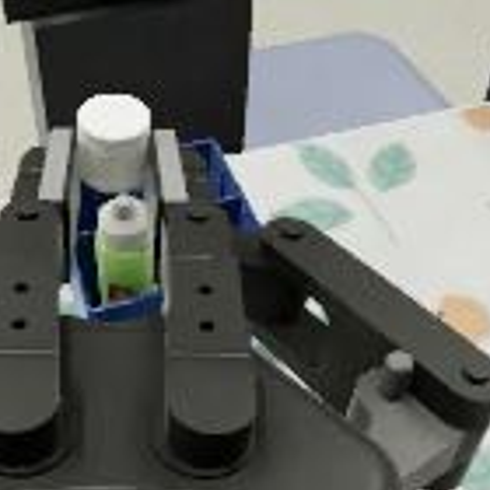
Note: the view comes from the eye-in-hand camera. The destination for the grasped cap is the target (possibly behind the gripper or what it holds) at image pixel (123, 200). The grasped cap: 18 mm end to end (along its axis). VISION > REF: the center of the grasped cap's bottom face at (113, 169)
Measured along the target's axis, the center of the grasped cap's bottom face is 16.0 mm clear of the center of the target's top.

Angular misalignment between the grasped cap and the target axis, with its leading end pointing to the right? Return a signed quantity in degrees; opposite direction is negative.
-4
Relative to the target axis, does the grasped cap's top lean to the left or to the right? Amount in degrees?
4° right
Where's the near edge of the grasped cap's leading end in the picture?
(114, 194)
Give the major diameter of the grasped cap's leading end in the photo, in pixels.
69
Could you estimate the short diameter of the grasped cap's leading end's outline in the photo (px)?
47
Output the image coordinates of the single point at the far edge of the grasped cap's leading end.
(111, 146)
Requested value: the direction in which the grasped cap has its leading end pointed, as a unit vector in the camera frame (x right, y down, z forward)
[-0.01, 0.73, 0.69]
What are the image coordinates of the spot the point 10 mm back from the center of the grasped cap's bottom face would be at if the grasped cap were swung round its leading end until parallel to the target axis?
(110, 139)
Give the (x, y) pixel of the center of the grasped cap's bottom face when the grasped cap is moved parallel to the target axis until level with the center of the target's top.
(116, 212)
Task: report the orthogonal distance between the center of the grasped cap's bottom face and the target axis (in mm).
5
